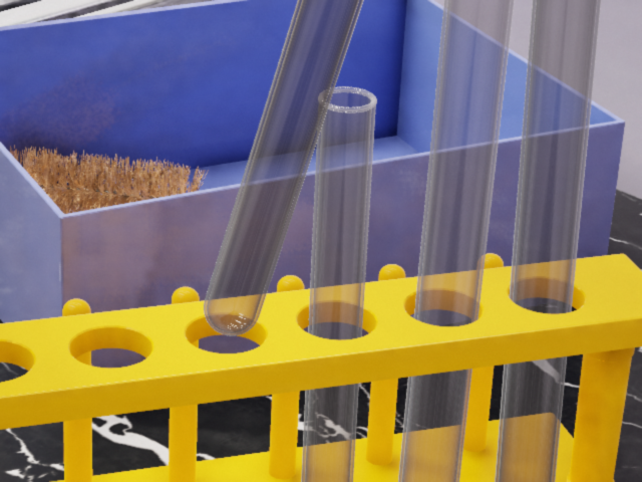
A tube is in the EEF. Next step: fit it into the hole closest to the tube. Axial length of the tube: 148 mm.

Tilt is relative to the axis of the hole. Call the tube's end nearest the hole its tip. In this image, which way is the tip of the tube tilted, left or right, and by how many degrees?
Left, 13 degrees
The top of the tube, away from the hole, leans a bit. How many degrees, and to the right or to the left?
13° to the right
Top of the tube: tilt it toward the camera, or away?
Away
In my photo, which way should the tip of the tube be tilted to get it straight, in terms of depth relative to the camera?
Toward the camera
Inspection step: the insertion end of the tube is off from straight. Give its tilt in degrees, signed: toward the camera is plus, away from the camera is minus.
-6°
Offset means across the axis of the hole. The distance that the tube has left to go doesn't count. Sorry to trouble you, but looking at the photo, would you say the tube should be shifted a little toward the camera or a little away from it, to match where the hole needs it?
away
